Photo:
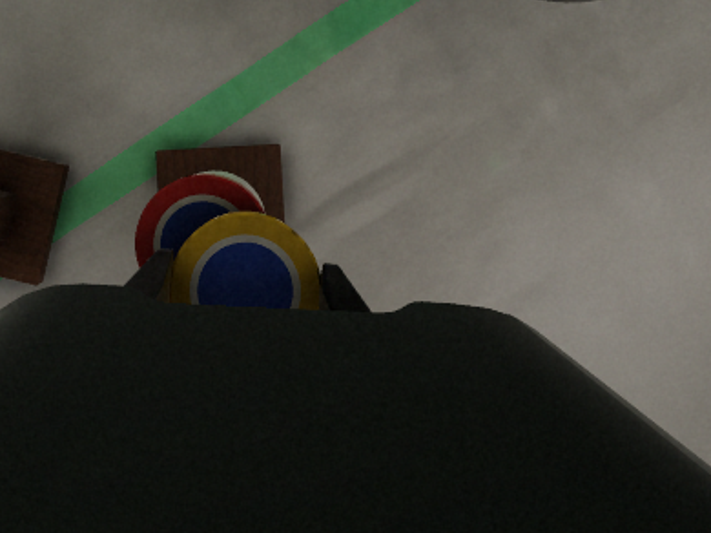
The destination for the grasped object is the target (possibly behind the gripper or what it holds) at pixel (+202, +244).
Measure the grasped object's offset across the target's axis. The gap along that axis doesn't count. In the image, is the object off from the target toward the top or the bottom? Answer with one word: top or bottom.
bottom

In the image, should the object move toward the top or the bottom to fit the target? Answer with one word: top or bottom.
top

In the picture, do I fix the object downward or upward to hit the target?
Fix it upward in the picture.

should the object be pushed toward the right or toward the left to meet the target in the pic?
toward the left

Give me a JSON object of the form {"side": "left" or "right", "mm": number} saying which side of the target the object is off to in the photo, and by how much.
{"side": "right", "mm": 12}

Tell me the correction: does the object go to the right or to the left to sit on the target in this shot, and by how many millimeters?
To the left, 12 millimeters

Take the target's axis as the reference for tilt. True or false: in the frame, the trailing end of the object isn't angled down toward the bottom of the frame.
True
